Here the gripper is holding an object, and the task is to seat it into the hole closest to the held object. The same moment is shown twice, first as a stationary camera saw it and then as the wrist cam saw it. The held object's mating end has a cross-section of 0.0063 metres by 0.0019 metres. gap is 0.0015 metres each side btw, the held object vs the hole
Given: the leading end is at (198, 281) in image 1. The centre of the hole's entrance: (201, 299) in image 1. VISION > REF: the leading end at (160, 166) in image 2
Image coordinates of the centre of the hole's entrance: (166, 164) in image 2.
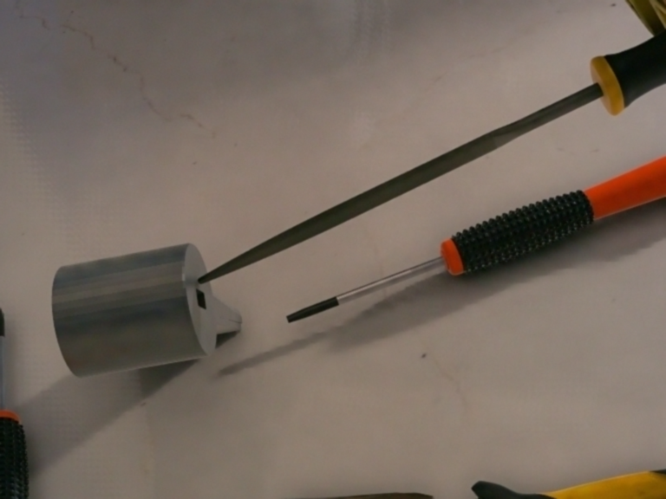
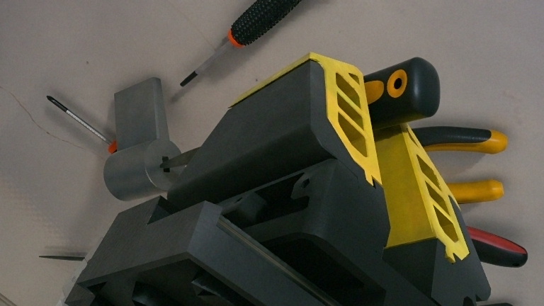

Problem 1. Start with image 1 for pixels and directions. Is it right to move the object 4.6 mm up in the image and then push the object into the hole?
No. That move goes the wrong way. Tilt the object's rear end 15 degrees down in the image, pivoting on its leading end. Twist it 13 degrees counterclockwise, as seen from its rear end. Shift the object 4.6 mm down in the image. Then push it straight in.
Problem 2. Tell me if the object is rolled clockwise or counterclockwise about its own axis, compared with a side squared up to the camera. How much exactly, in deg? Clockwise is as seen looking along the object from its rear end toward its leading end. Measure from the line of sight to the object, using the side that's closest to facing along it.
27 degrees clockwise
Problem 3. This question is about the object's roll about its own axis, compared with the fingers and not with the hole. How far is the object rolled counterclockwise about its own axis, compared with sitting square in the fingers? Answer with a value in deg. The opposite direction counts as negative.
24
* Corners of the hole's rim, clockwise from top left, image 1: (195, 287), (204, 292), (206, 310), (197, 306)
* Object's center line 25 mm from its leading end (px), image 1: (283, 241)
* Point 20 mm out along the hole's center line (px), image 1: (274, 286)
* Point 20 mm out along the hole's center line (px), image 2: (191, 156)
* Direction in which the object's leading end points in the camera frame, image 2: [-0.64, 0.16, 0.75]
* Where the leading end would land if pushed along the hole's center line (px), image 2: (160, 166)
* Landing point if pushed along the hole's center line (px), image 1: (197, 282)
